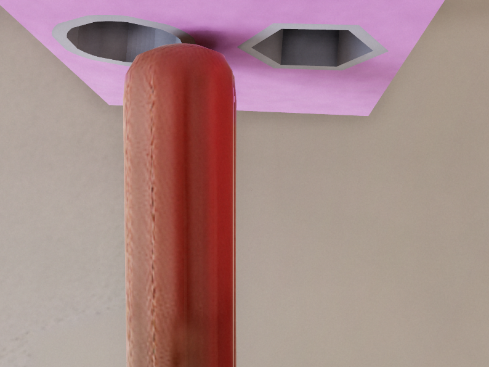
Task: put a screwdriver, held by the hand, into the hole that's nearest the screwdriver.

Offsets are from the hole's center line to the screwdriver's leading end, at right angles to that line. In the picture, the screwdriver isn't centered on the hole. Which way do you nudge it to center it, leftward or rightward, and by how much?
Leftward, 9 mm
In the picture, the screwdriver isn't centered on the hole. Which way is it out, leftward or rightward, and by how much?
Rightward, 9 mm
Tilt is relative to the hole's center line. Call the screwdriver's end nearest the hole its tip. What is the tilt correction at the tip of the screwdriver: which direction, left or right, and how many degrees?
Right, 5°
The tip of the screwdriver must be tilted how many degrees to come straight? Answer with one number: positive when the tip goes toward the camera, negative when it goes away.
-5°
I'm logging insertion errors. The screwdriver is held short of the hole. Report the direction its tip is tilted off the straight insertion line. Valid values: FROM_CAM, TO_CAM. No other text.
TO_CAM
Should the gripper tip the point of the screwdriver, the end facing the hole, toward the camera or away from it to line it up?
Away from it
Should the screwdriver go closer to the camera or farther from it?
Farther
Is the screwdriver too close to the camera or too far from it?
Too close
